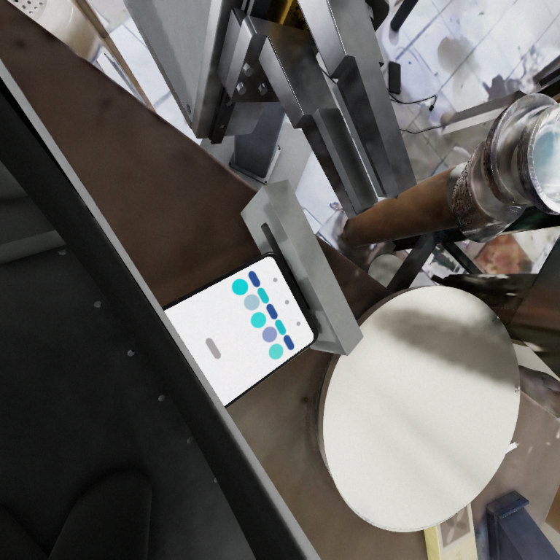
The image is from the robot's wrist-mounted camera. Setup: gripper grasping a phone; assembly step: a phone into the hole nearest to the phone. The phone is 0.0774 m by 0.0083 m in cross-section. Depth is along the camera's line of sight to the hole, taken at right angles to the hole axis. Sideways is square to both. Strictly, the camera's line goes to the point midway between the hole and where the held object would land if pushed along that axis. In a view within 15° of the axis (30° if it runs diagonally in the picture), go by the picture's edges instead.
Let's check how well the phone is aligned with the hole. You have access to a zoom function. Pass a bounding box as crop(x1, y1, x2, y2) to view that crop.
crop(190, 200, 410, 420)
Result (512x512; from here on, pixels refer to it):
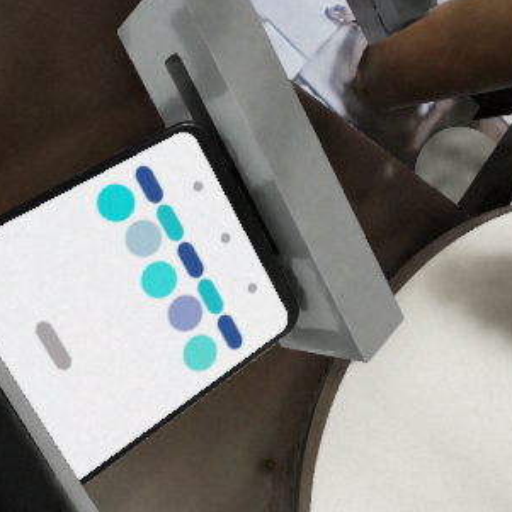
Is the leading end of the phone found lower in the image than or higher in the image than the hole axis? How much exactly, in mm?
Lower, 20.2 mm
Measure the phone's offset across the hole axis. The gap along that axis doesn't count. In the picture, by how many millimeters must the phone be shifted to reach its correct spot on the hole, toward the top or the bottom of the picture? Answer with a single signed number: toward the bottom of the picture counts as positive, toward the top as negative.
-20.2 mm
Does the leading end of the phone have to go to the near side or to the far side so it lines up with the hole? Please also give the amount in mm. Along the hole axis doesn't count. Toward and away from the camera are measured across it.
Far side, 0.9 mm
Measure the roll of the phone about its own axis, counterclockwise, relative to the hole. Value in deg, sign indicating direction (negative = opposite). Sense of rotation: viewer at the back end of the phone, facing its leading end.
-1
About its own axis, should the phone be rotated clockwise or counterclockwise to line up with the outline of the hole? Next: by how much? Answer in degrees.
Counterclockwise, 1°
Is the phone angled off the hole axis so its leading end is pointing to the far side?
No
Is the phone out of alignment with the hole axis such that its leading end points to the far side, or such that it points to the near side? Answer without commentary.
Near side
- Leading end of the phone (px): [252, 218]
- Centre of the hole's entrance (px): [224, 163]
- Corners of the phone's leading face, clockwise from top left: [199, 126], [207, 122], [304, 309], [292, 304]
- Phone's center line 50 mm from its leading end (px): [117, 302]
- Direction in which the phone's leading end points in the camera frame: [0.82, -0.48, 0.30]
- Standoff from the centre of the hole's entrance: 3.6 mm
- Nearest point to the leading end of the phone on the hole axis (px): [217, 167]
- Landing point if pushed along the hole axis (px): [259, 213]
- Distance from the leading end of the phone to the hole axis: 20.3 mm
